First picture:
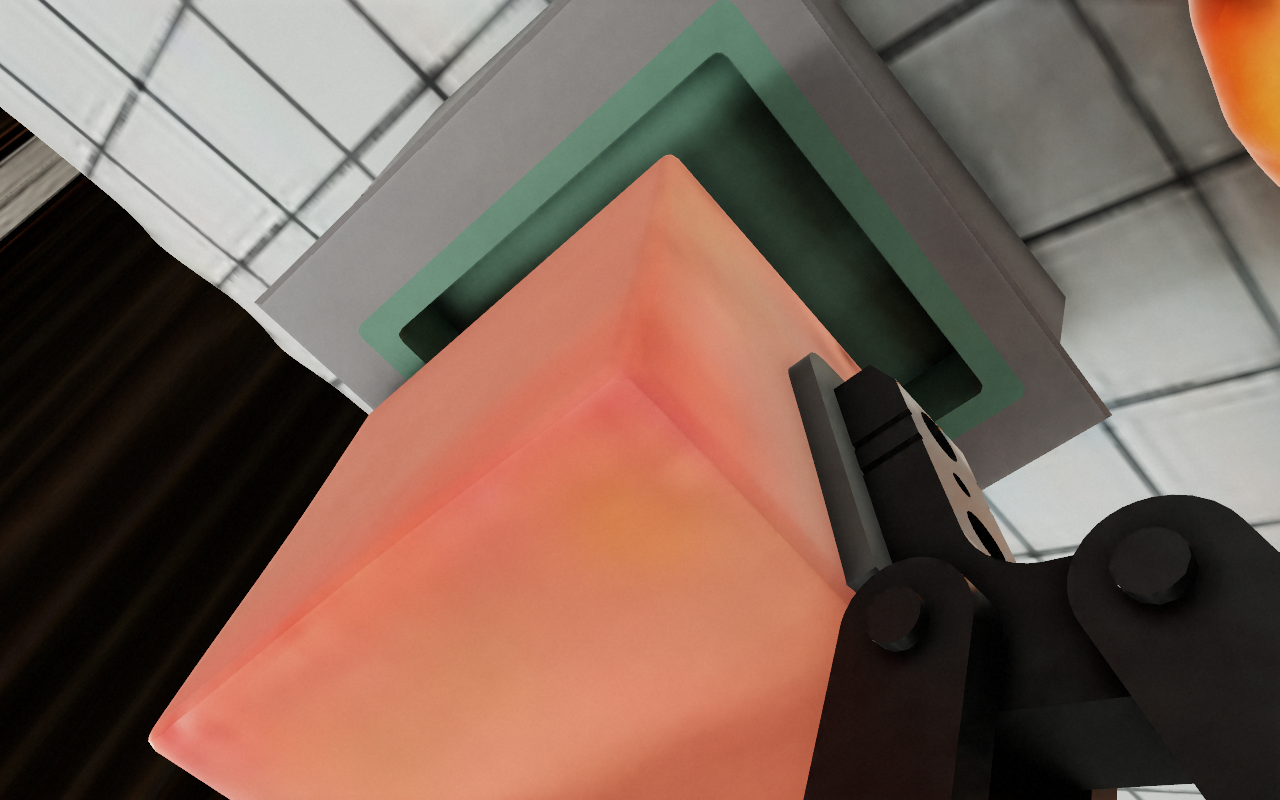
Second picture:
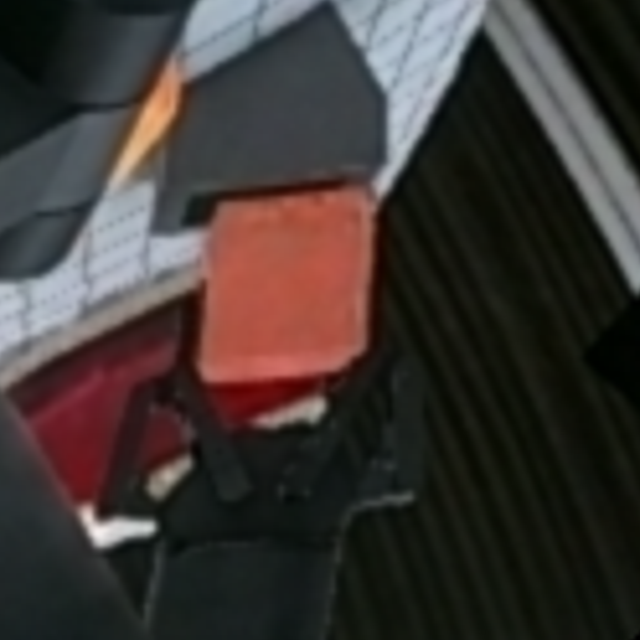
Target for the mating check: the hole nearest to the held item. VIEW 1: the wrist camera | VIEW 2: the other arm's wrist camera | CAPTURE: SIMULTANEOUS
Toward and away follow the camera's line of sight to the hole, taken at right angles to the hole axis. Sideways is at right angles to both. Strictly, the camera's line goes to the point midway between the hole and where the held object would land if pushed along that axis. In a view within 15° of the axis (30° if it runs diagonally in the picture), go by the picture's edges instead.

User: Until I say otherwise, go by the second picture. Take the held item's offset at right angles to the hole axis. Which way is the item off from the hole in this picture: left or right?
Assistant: right

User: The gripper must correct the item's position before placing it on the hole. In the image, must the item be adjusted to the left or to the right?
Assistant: To the left

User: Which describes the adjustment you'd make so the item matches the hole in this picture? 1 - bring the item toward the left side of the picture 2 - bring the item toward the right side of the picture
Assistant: 1

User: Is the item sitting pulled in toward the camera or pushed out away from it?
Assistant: Pulled in toward the camera, 4 mm.

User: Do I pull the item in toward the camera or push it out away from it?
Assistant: Push it out away from the camera, 4 mm.

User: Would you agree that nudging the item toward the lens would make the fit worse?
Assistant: Yes
